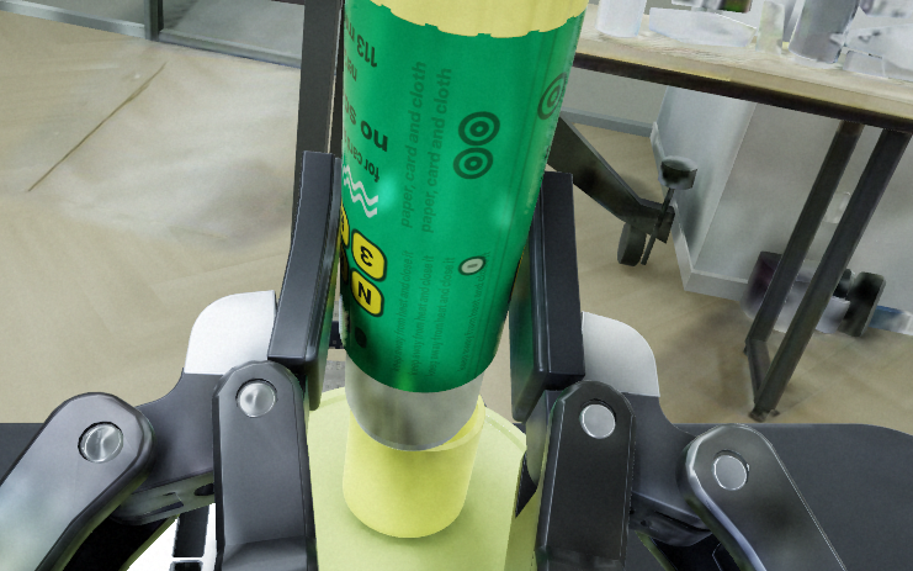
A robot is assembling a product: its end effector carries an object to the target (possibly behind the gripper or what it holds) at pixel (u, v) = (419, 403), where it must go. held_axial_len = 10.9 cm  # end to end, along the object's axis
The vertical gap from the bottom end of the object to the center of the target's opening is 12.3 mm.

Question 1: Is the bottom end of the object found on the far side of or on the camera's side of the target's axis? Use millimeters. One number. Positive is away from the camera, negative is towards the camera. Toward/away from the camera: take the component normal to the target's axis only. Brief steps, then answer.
Leading end at [410, 400], target at [419, 403]
Gap along the axis ≈ 12.3 mm
Pushed straight in, it lands at [403, 443]
Its miss has a component of 41.9 px towards the camera
Scale that way ≈ 3.08 px/mm
Offset = 41.9 / 3.08 = 13.6 mm
Final answer: -13.6
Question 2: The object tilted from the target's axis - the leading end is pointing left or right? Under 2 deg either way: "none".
none
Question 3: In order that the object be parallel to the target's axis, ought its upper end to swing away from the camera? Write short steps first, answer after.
If it were straight, the object would be seen about 49° from end-on
It's seen about 34° from end-on
Its upper end leans 49 - 34 = 15° towards the camera, so its leading end points away from the camera
Final answer: yes
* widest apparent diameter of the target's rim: 121 px
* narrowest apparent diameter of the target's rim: 79 px
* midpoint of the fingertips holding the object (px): [432, 196]
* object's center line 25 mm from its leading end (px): [420, 324]
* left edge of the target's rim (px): [359, 393]
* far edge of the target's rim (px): [425, 366]
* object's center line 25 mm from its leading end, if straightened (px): [427, 301]
